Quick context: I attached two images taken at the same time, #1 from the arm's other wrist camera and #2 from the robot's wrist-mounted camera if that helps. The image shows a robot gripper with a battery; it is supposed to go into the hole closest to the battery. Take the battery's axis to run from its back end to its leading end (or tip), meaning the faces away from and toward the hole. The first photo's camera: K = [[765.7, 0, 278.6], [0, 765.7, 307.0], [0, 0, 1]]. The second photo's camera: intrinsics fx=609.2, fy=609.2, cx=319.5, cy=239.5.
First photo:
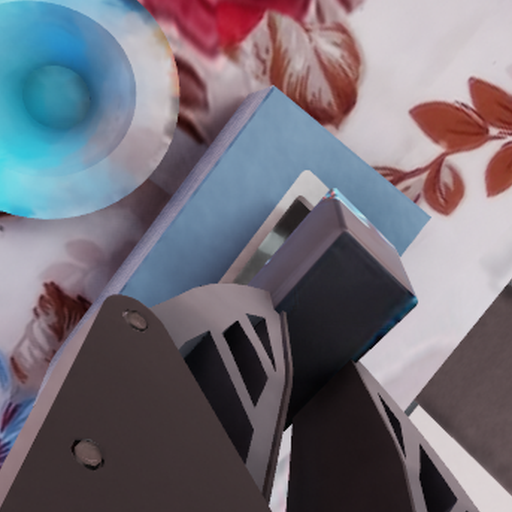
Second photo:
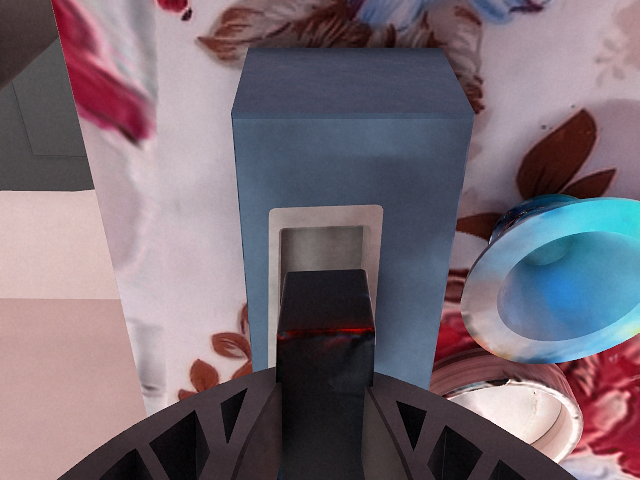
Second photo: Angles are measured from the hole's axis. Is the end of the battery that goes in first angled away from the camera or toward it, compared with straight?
away
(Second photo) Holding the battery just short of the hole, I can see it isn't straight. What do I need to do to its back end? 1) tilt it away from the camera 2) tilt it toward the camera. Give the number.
1
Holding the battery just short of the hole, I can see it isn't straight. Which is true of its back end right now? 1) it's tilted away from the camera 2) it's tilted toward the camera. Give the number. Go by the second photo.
2
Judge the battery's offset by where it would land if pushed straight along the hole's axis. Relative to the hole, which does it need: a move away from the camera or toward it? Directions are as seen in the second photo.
toward
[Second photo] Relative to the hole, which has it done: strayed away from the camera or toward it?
away
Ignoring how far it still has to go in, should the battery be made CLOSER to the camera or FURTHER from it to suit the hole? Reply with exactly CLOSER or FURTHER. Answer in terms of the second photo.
CLOSER
